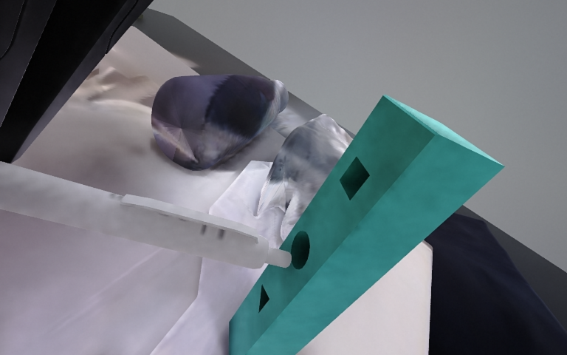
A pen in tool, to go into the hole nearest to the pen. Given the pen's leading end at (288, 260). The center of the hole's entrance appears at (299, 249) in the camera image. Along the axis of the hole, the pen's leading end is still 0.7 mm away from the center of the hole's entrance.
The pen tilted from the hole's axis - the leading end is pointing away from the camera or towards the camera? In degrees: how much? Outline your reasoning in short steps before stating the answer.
Leading end at (288, 260)
50 mm back along its center line: (119, 216)
If it were straight, that would be at (110, 232)
The difference has a component of 1.6 px away from the camera
At about 0.67 px/mm, that's 1.6 / 0.67 = 2.4 mm
Its tail end leans asin(2.4 / 50) = 3° that way, so its leading end points towards the camera
Answer: 3° towards
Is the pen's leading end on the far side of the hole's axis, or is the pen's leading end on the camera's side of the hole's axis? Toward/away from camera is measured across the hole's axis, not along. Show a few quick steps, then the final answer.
Leading end at (288, 260), hole at (299, 249)
Gap along the axis ≈ 0.7 mm
Pushed straight in, it lands at (290, 260)
Its miss has a component of 7.6 px away from the camera
Scale that way ≈ 1.49 px/mm
Offset = 7.6 / 1.49 = 5.1 mm
Answer: Far side
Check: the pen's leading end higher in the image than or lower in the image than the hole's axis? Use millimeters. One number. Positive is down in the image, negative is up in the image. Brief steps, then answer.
Leading end at (288, 260), hole at (299, 249)
Gap along the axis ≈ 0.7 mm
Pushed straight in, it lands at (290, 260)
Its miss has a component of 12.4 px down in the image
Scale that way ≈ 3.31 px/mm
Offset = 12.4 / 3.31 = 3.7 mm
Answer: 3.7
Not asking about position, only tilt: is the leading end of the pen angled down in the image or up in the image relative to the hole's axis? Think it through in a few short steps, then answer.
Leading end at (288, 260)
50 mm back along its center line: (119, 216)
If it were straight, that would be at (110, 232)
The difference has a component of 17.1 px up in the image
At about 4.15 px/mm, that's 17.1 / 4.15 = 4.1 mm
Its tail end leans asin(4.1 / 50) = 5° that way, so its leading end points down in the image
Answer: Down
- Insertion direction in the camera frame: [0.89, 0.26, 0.37]
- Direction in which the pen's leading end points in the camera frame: [0.89, 0.33, 0.30]
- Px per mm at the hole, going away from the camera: 1.6
